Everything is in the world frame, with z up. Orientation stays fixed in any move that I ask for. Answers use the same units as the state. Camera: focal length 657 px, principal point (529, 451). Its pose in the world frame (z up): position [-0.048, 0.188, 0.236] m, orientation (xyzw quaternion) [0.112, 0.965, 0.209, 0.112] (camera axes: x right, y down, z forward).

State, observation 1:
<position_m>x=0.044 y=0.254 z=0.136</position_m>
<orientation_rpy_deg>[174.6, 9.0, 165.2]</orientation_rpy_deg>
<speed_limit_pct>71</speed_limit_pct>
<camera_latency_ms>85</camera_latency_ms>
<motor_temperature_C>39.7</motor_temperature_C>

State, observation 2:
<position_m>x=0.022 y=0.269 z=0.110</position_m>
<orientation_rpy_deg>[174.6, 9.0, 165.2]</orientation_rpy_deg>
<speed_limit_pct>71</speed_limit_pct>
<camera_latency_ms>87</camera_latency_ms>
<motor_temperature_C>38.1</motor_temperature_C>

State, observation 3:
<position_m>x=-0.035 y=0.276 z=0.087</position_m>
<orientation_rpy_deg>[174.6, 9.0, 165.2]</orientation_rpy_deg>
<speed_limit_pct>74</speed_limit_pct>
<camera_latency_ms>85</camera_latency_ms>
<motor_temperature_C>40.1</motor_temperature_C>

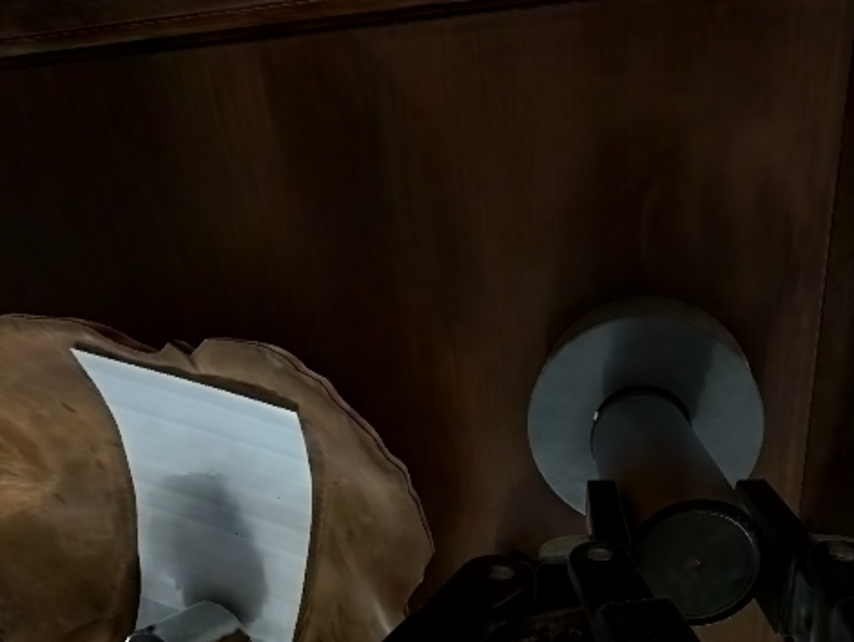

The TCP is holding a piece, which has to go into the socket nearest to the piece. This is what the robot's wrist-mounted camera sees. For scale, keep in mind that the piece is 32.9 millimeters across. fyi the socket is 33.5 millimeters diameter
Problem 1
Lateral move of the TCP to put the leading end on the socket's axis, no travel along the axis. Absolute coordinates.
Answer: x=-0.036 y=0.276 z=0.087

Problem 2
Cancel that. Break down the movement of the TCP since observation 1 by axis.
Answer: x=-0.079 y=0.022 z=-0.049
